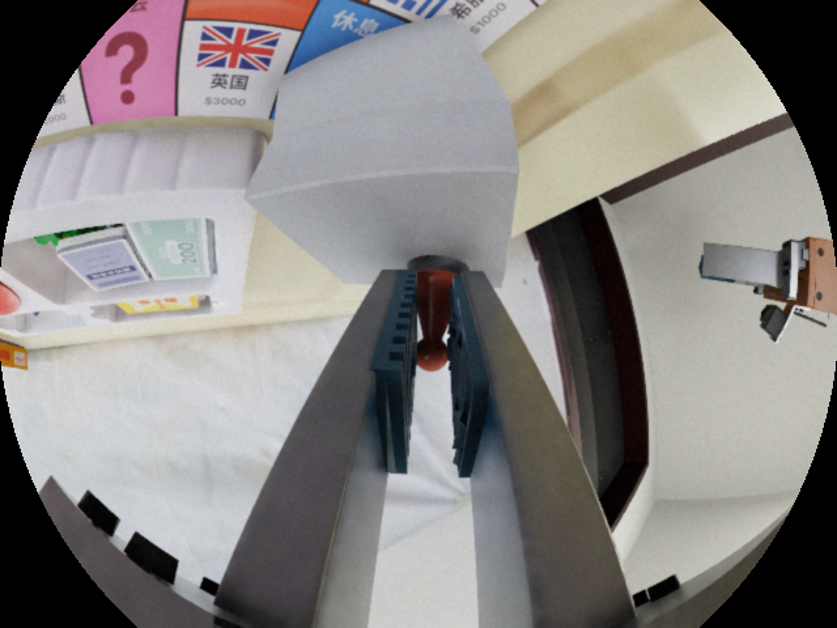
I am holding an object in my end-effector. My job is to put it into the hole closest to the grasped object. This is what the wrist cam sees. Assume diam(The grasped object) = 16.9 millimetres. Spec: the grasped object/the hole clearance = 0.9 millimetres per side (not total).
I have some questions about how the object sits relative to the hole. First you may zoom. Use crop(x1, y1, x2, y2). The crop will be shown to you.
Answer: crop(360, 240, 540, 420)
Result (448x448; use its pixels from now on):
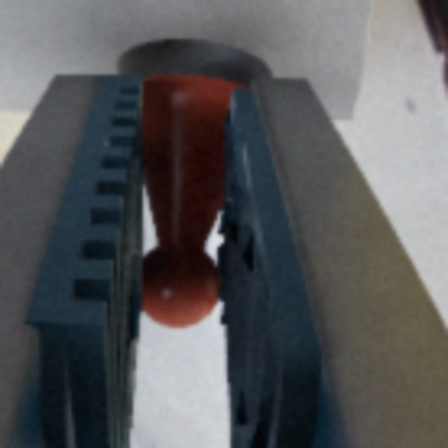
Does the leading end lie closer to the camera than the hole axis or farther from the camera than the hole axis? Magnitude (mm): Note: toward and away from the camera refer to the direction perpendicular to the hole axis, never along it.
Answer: Closer, 2.0 mm
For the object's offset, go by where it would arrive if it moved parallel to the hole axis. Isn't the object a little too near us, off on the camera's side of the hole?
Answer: Yes
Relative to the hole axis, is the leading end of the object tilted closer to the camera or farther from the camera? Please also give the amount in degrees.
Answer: Closer, 6°
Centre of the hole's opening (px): (194, 73)
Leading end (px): (194, 96)
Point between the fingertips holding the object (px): (179, 183)
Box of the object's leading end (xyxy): [121, 72, 268, 115]
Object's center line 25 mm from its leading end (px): (174, 316)
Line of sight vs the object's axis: 74°
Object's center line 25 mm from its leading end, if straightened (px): (174, 315)
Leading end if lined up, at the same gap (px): (192, 102)
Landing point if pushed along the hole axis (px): (197, 67)
